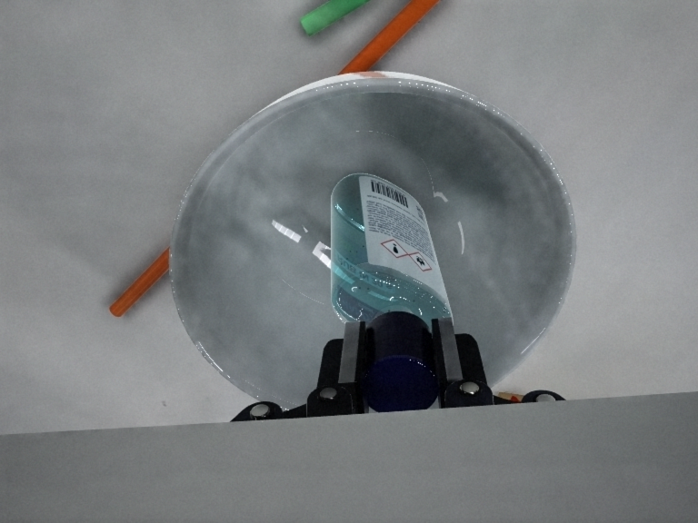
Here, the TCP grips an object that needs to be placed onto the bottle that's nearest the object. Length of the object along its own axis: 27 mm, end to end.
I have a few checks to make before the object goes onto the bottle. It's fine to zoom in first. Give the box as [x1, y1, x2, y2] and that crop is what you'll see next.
[300, 260, 470, 430]
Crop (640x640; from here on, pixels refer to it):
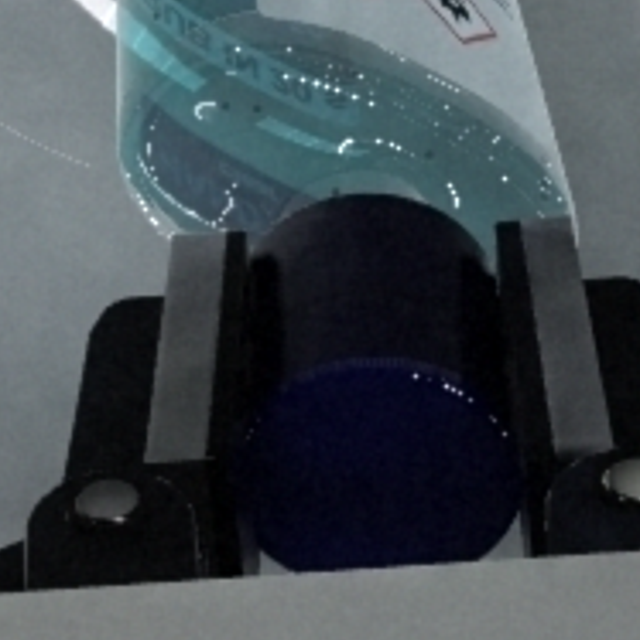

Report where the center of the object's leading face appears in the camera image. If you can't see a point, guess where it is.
(367, 299)

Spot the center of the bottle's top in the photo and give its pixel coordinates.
(357, 233)

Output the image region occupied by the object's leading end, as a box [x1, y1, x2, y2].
[238, 190, 497, 402]

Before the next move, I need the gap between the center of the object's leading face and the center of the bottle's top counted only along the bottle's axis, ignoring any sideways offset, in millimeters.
11.9 mm

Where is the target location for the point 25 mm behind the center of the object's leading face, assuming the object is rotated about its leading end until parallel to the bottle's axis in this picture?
(397, 496)

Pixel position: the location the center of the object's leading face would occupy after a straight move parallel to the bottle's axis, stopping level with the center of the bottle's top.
(355, 219)

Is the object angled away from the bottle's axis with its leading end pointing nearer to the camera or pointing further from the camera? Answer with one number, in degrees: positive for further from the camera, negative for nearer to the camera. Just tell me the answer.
6

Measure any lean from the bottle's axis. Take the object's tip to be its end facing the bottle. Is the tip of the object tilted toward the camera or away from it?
away

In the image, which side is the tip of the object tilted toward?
Right

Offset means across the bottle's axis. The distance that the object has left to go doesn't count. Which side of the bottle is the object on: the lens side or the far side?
the lens side

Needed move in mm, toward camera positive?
-1.8 mm

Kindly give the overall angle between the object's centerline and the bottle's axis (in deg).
7°
